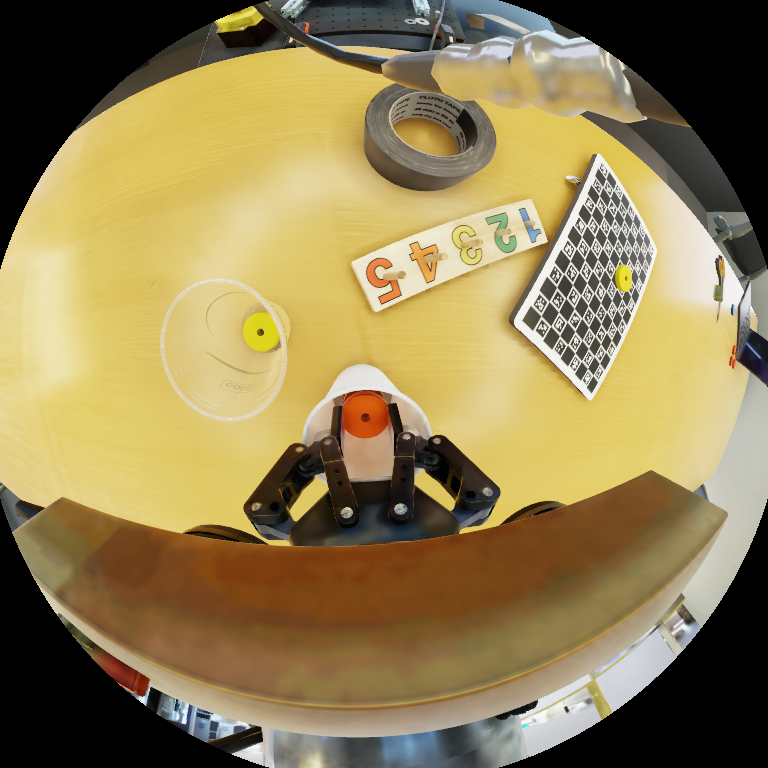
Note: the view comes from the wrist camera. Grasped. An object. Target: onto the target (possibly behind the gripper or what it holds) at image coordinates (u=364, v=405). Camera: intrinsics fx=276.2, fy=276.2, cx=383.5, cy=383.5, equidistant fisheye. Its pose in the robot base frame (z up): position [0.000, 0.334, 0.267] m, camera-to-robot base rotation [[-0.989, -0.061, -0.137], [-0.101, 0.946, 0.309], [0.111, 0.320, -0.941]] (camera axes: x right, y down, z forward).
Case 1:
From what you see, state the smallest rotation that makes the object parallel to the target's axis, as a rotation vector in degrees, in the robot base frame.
[0, 1, 0]
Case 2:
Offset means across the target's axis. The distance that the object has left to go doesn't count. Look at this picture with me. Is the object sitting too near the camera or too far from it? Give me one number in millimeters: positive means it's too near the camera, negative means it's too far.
+6.9 mm
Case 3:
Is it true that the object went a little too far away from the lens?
No
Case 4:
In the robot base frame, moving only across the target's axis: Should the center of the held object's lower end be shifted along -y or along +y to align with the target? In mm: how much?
6.7 mm +y
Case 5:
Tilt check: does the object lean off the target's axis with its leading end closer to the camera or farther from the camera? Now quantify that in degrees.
0 degrees
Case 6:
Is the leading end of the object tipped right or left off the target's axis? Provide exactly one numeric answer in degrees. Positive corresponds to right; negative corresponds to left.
-1
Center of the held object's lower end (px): (364, 412)
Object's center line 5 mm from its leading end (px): (365, 415)
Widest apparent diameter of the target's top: 41 px
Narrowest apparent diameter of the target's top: 38 px
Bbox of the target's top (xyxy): [344, 386, 384, 423]
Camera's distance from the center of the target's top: 25.1 cm
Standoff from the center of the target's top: 31.0 mm
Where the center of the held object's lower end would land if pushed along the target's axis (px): (363, 398)
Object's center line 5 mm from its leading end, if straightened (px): (365, 415)
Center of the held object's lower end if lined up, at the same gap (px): (366, 420)
